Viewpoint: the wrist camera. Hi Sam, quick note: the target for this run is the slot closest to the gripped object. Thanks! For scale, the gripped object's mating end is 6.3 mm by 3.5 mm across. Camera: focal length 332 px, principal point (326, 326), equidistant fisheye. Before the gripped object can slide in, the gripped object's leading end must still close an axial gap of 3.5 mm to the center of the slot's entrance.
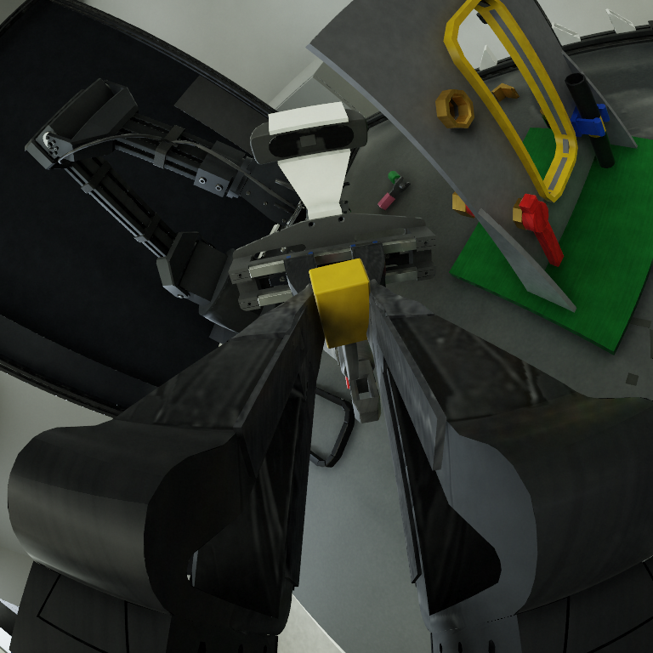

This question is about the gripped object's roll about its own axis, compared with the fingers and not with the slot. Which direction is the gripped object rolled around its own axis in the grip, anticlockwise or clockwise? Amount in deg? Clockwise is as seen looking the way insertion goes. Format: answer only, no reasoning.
11° anticlockwise
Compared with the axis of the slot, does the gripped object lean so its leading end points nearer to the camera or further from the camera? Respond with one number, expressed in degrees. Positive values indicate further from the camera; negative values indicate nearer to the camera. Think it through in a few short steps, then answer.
If it were straight, the gripped object would be seen about 46° from end-on
It's seen about 27° from end-on
Its rear end leans 46 - 27 = 19° nearer to the camera, so its leading end points further from the camera
So: 19
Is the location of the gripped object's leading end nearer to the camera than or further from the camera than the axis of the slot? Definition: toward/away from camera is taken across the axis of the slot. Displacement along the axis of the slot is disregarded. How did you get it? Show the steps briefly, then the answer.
Leading end at (353, 375), slot at (363, 386)
Gap along the axis ≈ 3.5 mm
Pushed straight in, it lands at (354, 382)
Its miss has a component of 5.4 px further from the camera
Scale that way ≈ 2.1 px/mm
Offset = 5.4 / 2.1 = 2.6 mm
So: further
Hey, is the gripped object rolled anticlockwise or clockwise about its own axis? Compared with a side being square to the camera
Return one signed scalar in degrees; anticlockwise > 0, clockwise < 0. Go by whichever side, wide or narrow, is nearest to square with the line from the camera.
6
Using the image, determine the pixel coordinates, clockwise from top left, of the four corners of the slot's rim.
(354, 377), (367, 375), (372, 396), (358, 398)
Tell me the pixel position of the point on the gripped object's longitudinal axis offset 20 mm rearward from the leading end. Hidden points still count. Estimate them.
(348, 343)
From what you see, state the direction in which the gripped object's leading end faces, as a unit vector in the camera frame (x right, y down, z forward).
[0.13, 0.57, 0.81]
